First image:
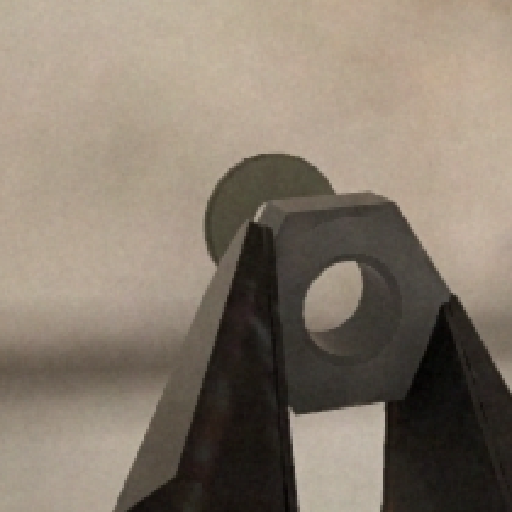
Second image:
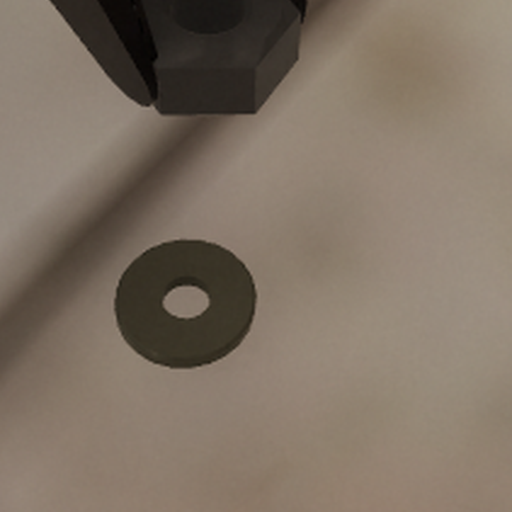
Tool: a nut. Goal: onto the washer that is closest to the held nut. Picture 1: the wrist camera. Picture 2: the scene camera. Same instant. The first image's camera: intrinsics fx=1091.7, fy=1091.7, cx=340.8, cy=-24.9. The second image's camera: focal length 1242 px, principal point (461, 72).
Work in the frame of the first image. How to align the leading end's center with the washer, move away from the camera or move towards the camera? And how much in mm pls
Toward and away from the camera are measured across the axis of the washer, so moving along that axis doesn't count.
away, 5.7 mm
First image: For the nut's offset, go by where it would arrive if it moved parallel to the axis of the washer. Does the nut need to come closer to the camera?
No.
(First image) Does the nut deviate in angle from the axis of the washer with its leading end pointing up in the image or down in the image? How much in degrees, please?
up, 6 degrees
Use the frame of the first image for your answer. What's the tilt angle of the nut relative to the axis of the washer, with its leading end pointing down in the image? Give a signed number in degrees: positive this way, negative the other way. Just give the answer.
-6
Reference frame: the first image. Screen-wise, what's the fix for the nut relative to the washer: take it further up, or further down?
Take it further up on the screen.
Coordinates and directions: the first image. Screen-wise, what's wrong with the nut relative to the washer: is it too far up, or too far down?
It's too far down on the screen.
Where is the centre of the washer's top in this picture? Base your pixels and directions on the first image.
(276, 224)
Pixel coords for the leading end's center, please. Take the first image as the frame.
(320, 286)
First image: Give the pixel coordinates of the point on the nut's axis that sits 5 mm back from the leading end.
(338, 300)
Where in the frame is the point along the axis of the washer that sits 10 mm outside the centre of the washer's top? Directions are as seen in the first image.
(305, 231)
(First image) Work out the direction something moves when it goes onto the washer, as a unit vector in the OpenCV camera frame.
[-0.35, 0.14, 0.92]
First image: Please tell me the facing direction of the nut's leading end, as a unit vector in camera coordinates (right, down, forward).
[-0.30, 0.05, 0.95]
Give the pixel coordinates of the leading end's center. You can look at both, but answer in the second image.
(209, 65)
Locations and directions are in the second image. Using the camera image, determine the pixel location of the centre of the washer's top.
(186, 296)
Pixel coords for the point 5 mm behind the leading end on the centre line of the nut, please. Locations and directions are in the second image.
(208, 28)
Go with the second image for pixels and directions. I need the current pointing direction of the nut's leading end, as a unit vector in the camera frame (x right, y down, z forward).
[-0.12, 0.70, 0.70]
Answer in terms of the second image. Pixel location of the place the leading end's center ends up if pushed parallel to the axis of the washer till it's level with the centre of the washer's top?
(202, 244)
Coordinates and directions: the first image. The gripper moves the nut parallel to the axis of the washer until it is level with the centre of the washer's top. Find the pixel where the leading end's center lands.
(218, 249)
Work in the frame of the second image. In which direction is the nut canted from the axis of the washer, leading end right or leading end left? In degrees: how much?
right, 3 degrees
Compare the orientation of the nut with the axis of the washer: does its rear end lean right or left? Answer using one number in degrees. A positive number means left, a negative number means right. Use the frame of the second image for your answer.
3
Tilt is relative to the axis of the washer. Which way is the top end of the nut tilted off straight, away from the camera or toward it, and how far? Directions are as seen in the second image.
Away from the camera, 6 degrees
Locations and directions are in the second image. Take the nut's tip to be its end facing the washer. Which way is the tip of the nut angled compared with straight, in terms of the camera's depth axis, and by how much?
Toward the camera, 6°
